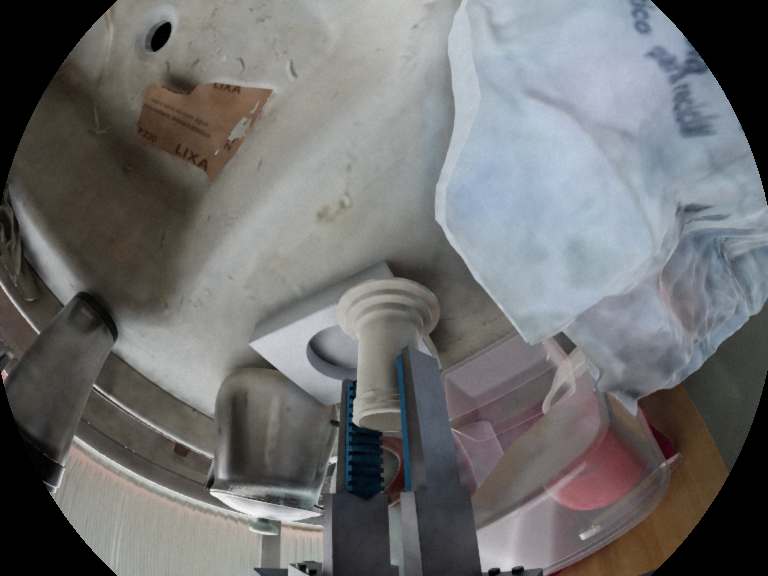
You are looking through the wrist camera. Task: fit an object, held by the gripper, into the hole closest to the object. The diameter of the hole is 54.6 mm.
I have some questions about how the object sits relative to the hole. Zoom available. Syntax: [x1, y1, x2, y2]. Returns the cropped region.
[210, 100, 610, 500]
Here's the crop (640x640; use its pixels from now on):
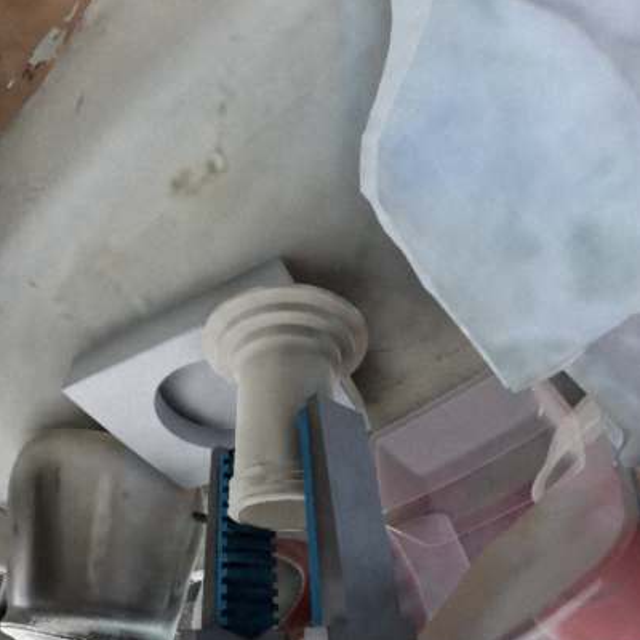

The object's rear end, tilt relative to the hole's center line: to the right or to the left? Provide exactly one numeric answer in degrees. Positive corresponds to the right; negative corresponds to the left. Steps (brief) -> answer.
Leading end at (285, 345)
50 mm back along its center line: (288, 501)
If it were straight, that would be at (303, 489)
The difference has a component of 14.0 px to the left
At about 4.27 px/mm, that's 14.0 / 4.27 = 3.3 mm
Its rear end leans asin(3.3 / 50) = 4° that way, so its leading end points to the right
=> -4

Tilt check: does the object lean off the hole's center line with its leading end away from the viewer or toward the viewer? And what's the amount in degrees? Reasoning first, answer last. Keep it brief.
If it were straight, the object would be seen about 42° from end-on
It's seen about 49° from end-on
Its rear end leans 49 - 42 = 7° away from the viewer, so its leading end points toward the viewer
=> 7° toward

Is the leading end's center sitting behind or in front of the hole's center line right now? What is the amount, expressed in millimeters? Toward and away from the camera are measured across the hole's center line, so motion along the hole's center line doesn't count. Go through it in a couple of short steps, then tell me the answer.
Leading end at (285, 345), hole at (225, 409)
Gap along the axis ≈ 7.5 mm
Pushed straight in, it lands at (283, 329)
Its miss has a component of 77.9 px toward the viewer
Scale that way ≈ 1.99 px/mm
Offset = 77.9 / 1.99 = 39.1 mm
=> 39.1 mm in front

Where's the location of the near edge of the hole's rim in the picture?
(219, 358)

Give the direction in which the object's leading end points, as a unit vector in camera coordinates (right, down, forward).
[-0.01, -0.69, 0.73]

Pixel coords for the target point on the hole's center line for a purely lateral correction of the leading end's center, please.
(225, 425)
